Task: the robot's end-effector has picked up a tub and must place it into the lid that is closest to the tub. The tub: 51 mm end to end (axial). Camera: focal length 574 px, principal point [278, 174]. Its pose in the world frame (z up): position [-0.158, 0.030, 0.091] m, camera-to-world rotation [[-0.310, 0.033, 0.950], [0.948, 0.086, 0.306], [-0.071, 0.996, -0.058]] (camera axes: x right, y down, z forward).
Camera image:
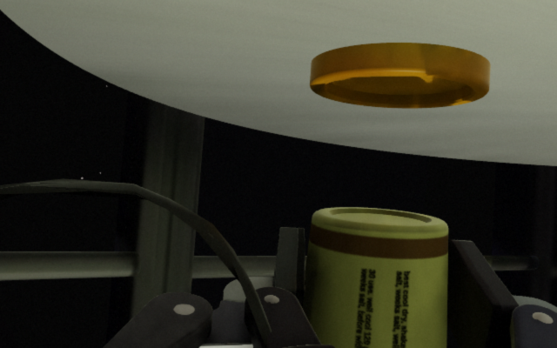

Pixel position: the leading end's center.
[379, 215]
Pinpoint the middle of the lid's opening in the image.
[396, 92]
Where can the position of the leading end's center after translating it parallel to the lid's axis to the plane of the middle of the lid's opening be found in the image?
[386, 89]
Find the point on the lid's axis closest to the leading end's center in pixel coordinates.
[389, 215]
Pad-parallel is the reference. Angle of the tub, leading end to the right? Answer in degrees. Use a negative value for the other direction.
-1
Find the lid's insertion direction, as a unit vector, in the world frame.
[0.00, 0.00, -1.00]
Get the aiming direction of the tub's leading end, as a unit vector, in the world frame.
[-0.12, -0.06, -0.99]
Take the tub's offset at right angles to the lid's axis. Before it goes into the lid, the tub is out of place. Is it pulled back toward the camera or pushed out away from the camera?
Pulled back
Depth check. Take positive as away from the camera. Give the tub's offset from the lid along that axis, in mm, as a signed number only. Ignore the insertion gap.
-3.6
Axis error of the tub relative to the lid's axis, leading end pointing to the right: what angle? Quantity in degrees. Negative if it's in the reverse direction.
0
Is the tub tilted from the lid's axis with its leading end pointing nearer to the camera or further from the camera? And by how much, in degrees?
7° nearer
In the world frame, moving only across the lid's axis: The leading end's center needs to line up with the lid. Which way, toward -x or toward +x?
+x
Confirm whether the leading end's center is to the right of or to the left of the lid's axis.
left
